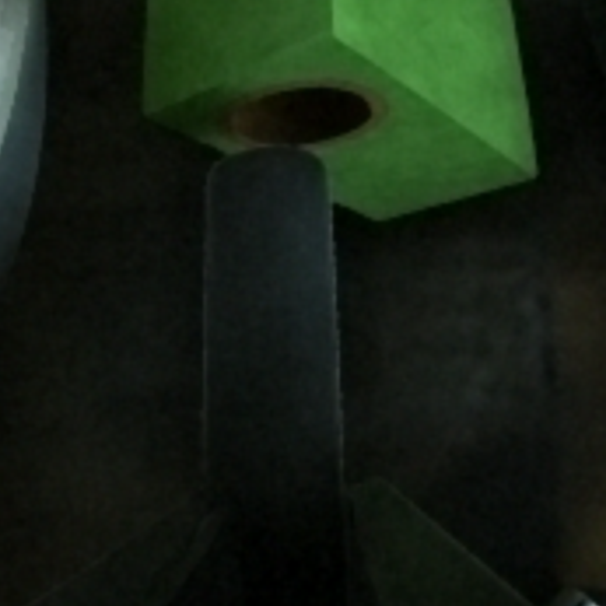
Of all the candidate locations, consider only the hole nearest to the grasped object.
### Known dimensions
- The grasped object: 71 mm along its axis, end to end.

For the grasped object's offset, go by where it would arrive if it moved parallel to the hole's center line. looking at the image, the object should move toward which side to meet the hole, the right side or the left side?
the right side

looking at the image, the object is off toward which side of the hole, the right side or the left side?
the left side

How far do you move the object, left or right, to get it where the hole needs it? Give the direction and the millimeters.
3.3 mm right

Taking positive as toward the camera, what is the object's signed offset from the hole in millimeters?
+3.2 mm
